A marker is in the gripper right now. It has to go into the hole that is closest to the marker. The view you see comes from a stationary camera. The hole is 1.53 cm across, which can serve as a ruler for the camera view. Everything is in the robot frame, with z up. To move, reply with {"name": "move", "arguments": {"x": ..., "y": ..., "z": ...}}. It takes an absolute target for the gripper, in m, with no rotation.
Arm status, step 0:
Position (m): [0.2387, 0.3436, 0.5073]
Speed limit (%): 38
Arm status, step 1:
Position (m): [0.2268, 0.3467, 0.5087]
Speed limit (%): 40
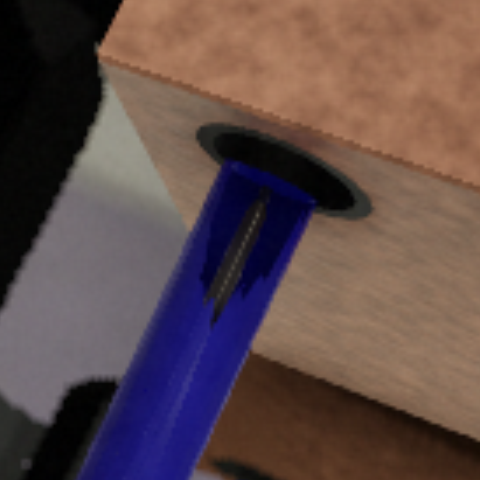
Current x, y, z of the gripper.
[0.2268, 0.3467, 0.5087]

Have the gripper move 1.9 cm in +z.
{"name": "move", "arguments": {"x": 0.2268, "y": 0.3467, "z": 0.5277}}

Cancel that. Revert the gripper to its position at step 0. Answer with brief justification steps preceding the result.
Now at [0.2268, 0.3467, 0.5087]
Move by [0.0119, -0.0031, -0.0014]
x: 0.2268 + 0.0119 = 0.2387
y: 0.3467 - 0.0031 = 0.3436
z: 0.5087 - 0.0014 = 0.5073
Answer: {"name": "move", "arguments": {"x": 0.2387, "y": 0.3436, "z": 0.5073}}
